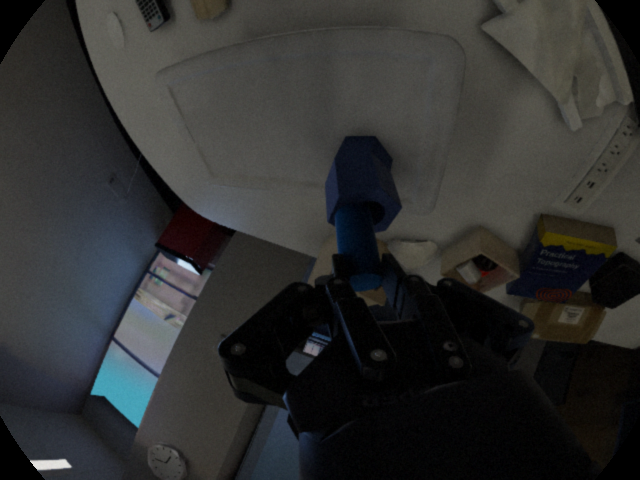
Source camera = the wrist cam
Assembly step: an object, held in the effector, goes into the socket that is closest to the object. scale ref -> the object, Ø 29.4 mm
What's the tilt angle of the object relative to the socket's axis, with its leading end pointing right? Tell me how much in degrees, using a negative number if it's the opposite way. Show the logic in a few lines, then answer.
Leading end at (352, 215)
50 mm back along its center line: (360, 271)
If it were straight, that would be at (360, 271)
The difference has a component of 0.4 px right
At about 1.45 px/mm, that's 0.4 / 1.45 = 0.3 mm
Its rear end leans asin(0.3 / 50) = 0° that way
Answer: 0

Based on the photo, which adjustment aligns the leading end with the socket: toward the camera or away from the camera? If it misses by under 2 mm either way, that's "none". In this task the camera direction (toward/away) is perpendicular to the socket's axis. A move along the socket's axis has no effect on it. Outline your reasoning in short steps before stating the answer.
Leading end at (352, 215), socket at (364, 215)
Gap along the axis ≈ 1.8 mm
Pushed straight in, it lands at (352, 214)
Its miss has a component of 3.0 px toward the camera
Scale that way ≈ 0.8 px/mm
Offset = 3.0 / 0.8 = 3.8 mm
Answer: away

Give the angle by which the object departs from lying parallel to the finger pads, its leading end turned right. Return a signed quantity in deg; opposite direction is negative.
-1

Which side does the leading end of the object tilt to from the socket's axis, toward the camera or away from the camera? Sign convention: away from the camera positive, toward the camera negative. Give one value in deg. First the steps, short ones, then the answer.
Leading end at (352, 215)
50 mm back along its center line: (360, 271)
If it were straight, that would be at (360, 271)
The difference has a component of 0.6 px away from the camera
At about 0.67 px/mm, that's 0.6 / 0.67 = 0.9 mm
Its rear end leans asin(0.9 / 50) = 1° that way, so its leading end points toward the camera
Answer: -1

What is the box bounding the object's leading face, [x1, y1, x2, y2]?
[334, 203, 370, 226]

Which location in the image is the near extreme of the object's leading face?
(350, 203)

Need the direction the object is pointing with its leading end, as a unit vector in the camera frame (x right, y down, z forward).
[-0.04, -0.82, 0.56]

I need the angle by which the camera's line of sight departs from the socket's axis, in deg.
50

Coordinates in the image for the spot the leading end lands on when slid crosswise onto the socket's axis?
(365, 216)
